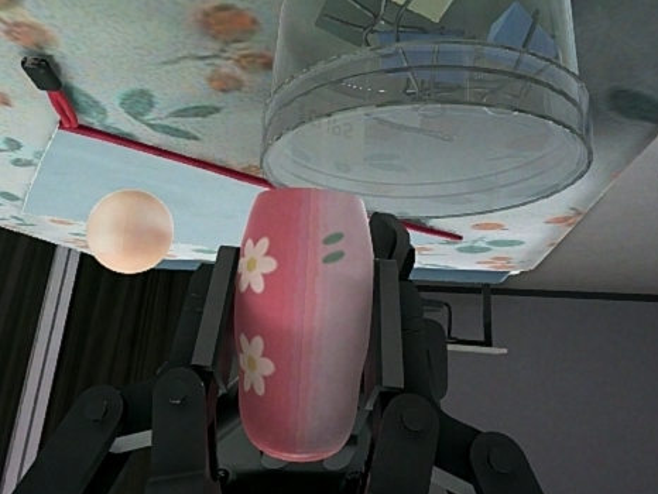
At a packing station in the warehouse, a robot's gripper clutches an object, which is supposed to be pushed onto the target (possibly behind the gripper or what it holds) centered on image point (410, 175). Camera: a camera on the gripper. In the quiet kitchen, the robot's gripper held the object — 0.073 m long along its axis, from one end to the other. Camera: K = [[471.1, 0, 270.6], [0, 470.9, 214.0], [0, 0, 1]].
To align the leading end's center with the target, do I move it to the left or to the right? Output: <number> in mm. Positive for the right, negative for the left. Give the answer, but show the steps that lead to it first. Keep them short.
Leading end at (309, 201), target at (410, 175)
Gap along the axis ≈ 10.3 mm
Pushed straight on, it lands at (311, 169)
Its miss has a component of 99.3 px to the left
Scale that way ≈ 3.27 px/mm
Offset = 99.3 / 3.27 = 30.4 mm
Final answer: 30.4
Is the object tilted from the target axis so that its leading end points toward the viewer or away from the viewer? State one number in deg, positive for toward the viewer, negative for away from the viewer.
5
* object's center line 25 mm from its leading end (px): (304, 282)
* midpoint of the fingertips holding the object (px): (304, 283)
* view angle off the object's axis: 77°
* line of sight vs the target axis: 69°
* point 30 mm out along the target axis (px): (409, 272)
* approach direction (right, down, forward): [0.09, -0.96, 0.27]
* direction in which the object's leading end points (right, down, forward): [0.07, -0.98, 0.19]
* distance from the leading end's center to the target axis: 30.6 mm
